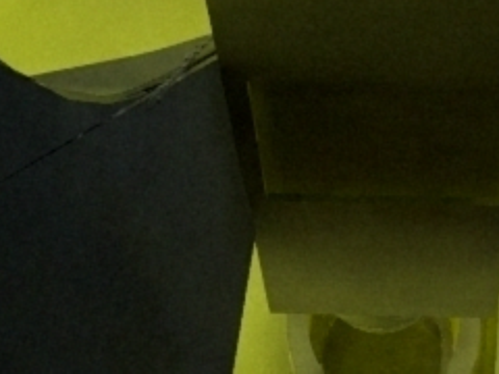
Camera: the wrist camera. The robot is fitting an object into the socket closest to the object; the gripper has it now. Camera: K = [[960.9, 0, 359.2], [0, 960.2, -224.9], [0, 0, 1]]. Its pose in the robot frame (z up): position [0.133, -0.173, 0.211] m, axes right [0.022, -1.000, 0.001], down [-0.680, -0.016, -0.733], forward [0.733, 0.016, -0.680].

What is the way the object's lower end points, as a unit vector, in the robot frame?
[0.02, 0.00, -1.00]
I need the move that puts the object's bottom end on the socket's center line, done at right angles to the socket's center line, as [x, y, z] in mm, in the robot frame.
[-5.1, -0.6, 0.0]
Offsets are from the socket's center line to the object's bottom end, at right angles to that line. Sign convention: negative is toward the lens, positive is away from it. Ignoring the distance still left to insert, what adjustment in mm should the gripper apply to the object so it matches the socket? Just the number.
-5.0
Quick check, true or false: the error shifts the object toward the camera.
False
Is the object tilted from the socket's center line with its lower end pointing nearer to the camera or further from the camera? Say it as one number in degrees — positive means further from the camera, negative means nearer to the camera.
1
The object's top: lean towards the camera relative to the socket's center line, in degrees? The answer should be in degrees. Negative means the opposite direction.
1
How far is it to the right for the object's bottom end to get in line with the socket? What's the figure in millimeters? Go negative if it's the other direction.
0.8
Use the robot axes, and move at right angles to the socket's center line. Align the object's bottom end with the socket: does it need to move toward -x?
yes
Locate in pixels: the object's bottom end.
x=380, y=264
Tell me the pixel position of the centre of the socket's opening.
x=383, y=317
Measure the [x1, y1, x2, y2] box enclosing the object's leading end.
[317, 201, 443, 335]
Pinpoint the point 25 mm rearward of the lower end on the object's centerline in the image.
x=382, y=202
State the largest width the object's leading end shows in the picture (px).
134 px
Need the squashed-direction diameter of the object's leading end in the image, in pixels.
127 px
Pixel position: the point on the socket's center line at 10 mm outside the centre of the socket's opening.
x=384, y=295
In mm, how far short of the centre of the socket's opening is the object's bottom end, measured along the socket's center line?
8.6 mm
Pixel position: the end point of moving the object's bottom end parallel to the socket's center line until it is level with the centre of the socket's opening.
x=379, y=284
